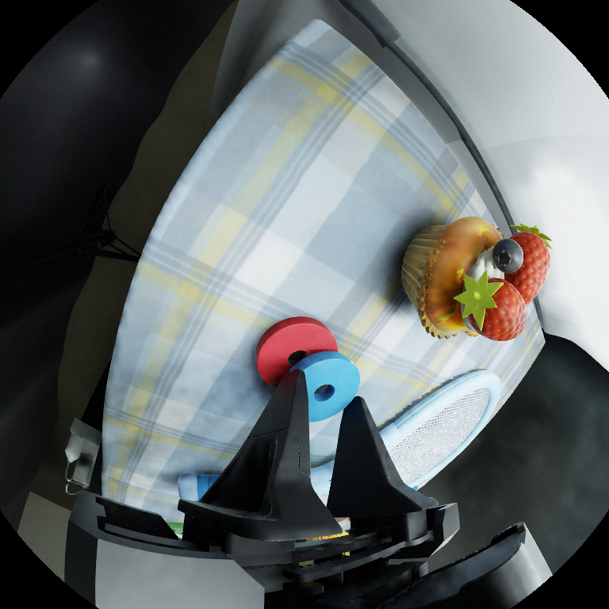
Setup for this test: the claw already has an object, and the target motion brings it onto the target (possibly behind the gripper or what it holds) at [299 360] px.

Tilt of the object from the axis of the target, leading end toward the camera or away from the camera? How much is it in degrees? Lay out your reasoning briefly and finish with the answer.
If it were straight, the object would be seen about 47° from end-on
It's seen about 46° from end-on
Its rear end leans 47 - 46 = 1° toward the camera, so its leading end points away from the camera
Answer: 1° away

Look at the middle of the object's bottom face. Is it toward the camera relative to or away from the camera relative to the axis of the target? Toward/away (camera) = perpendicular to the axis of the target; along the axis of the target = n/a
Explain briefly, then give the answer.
Leading end at [318, 384], target at [299, 360]
Gap along the axis ≈ 5.0 mm
Pushed straight on, it lands at [315, 378]
Its miss has a component of 23.9 px away from the camera
Scale that way ≈ 1.34 px/mm
Offset = 23.9 / 1.34 = 17.8 mm
Answer: away

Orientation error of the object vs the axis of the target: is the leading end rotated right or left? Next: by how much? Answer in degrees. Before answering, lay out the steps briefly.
Leading end at [318, 384]
10 mm back along its center line: [326, 396]
If it were straight, that would be at [324, 397]
The difference has a component of 1.5 px right
At about 1.92 px/mm, that's 1.5 / 1.92 = 0.8 mm
Its rear end leans asin(0.8 / 10) = 5° that way, so its leading end points left
Answer: 5° left
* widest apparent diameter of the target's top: 84 px
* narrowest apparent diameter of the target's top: 64 px
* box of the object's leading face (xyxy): [280, 350, 353, 413]
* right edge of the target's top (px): [337, 342]
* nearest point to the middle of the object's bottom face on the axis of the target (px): [301, 366]
